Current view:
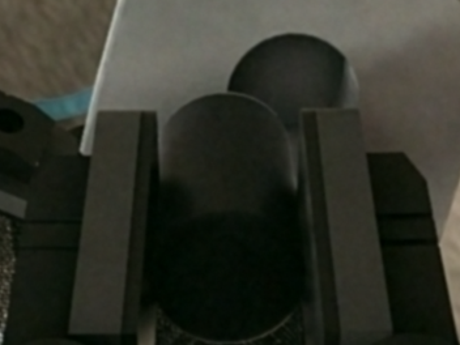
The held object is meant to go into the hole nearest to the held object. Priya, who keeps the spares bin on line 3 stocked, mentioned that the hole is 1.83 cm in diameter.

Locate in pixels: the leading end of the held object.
[223, 146]
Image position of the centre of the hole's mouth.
[292, 98]
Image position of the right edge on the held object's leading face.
[289, 136]
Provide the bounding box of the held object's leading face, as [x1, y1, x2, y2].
[157, 87, 289, 203]
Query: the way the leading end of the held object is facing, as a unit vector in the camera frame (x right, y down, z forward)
[-0.05, -0.41, 0.91]
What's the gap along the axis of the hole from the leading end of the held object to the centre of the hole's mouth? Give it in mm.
10.1 mm
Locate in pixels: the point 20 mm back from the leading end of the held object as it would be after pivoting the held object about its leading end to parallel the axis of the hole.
[228, 195]
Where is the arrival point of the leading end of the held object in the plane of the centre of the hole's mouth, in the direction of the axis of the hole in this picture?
[221, 125]
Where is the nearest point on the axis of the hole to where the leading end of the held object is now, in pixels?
[298, 117]
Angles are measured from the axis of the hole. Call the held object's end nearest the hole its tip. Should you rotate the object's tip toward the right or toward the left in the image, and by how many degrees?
Toward the left, 3°
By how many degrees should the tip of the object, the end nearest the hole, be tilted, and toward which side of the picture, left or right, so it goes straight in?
3° to the left
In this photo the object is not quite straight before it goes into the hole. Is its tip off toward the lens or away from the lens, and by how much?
Toward the lens, 12°
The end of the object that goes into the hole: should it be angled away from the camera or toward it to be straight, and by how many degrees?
Away from the camera, 12°
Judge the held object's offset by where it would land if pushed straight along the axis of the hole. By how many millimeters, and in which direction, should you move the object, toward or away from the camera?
2.0 mm toward the camera
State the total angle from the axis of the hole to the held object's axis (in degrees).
13
